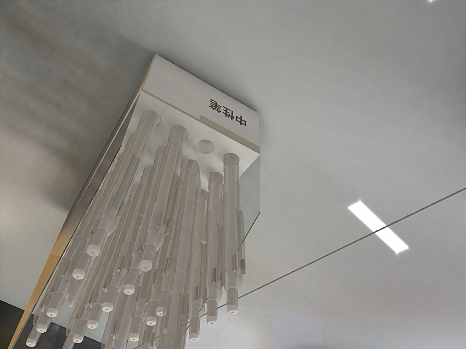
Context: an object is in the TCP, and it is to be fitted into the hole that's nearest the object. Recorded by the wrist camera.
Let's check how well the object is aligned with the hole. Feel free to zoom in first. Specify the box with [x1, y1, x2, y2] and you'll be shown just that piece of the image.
[140, 120, 240, 220]
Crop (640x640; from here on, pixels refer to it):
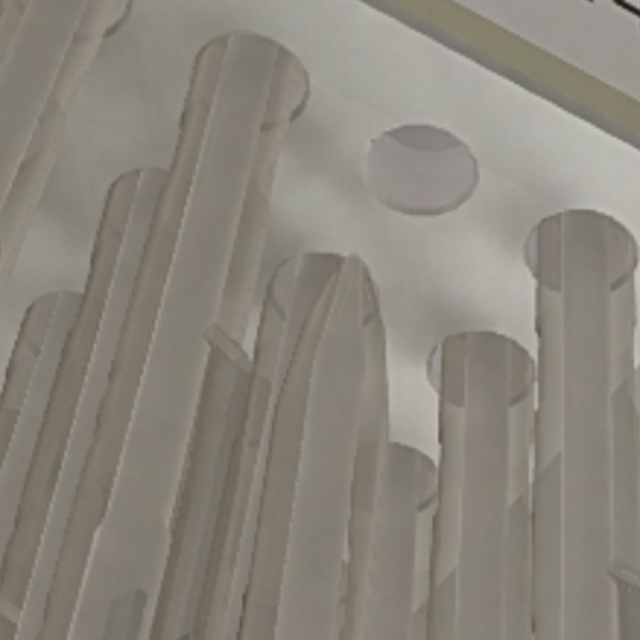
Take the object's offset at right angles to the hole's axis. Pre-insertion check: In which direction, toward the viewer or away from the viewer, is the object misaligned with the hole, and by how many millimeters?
Toward the viewer, 3 mm
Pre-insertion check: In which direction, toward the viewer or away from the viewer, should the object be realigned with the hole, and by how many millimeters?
Away from the viewer, 3 mm
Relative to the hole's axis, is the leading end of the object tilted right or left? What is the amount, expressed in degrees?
left, 1 deg
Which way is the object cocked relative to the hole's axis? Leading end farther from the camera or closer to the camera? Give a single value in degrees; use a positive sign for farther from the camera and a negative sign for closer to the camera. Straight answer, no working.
0
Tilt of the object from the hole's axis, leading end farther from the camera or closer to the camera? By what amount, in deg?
0 deg
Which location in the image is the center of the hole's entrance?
(419, 170)
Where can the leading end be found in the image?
(353, 254)
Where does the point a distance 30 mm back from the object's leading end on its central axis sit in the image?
(320, 509)
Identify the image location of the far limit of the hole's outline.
(412, 212)
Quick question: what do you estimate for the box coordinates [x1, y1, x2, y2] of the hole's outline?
[366, 128, 473, 212]
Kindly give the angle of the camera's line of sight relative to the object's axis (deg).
40 deg
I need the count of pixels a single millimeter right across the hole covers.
11.2
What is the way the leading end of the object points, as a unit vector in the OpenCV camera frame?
[0.01, -0.67, 0.75]
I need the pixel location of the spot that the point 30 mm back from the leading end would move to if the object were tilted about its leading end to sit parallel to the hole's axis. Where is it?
(310, 510)
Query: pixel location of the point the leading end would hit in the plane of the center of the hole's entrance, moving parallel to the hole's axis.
(374, 134)
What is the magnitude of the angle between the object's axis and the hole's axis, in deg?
1 deg
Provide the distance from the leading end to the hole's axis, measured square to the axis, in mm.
6 mm
